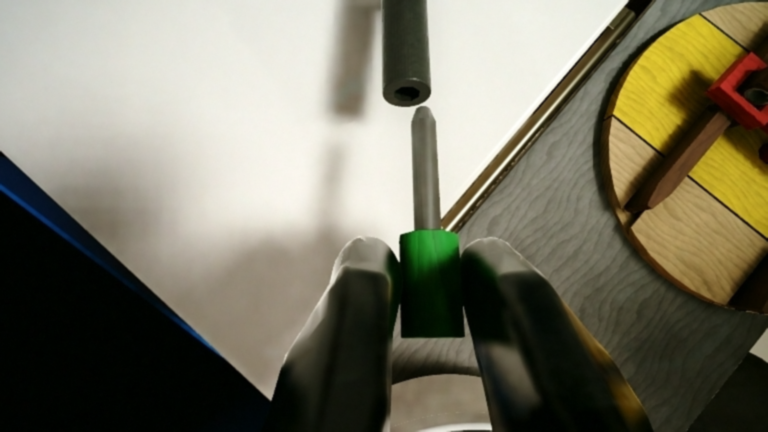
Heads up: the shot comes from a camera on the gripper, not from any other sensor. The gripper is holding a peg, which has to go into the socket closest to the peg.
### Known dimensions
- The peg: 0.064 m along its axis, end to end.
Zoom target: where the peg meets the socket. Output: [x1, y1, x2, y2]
[350, 40, 570, 260]
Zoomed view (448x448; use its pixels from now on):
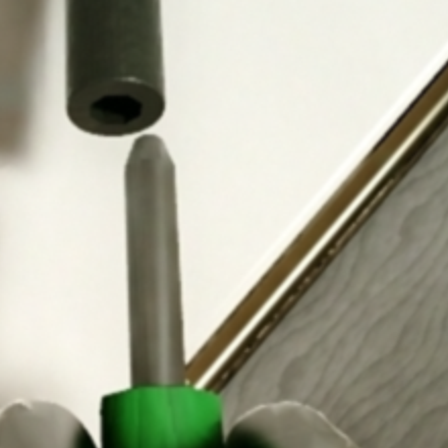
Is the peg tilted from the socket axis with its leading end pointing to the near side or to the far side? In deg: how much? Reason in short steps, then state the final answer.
If it were straight, the peg would be seen about 59° from end-on
It's seen about 58° from end-on
Its back end leans 59 - 58 = 1° to the near side, so its leading end points to the far side
Answer: 1 deg to the far side
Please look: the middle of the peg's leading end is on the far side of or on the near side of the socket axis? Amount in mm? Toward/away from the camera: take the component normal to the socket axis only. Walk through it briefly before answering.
Leading end at (147, 140), socket at (115, 110)
Gap along the axis ≈ 10.4 mm
Pushed straight in, it lands at (145, 77)
Its miss has a component of 30.5 px to the near side
Scale that way ≈ 3.85 px/mm
Offset = 30.5 / 3.85 = 7.9 mm
Answer: 7.9 mm to the near side
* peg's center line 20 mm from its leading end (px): (153, 268)
